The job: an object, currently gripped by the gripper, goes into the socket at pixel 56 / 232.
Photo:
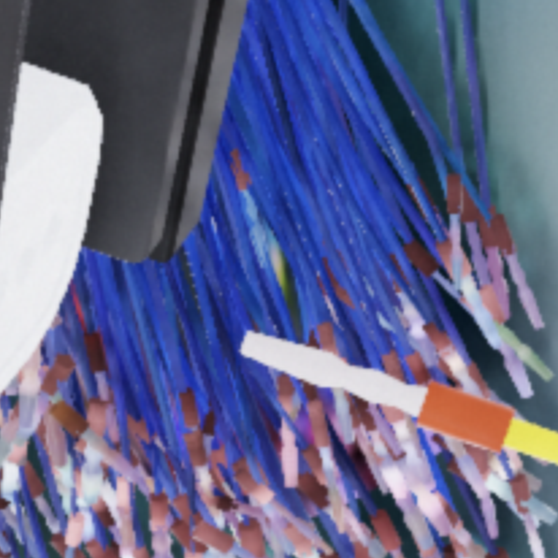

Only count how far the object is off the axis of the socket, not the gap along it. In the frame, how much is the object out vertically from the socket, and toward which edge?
2.6 mm, toward the bottom edge
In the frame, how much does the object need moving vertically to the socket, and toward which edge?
2.6 mm, toward the top edge
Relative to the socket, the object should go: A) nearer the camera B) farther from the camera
A
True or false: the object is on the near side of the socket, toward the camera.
False
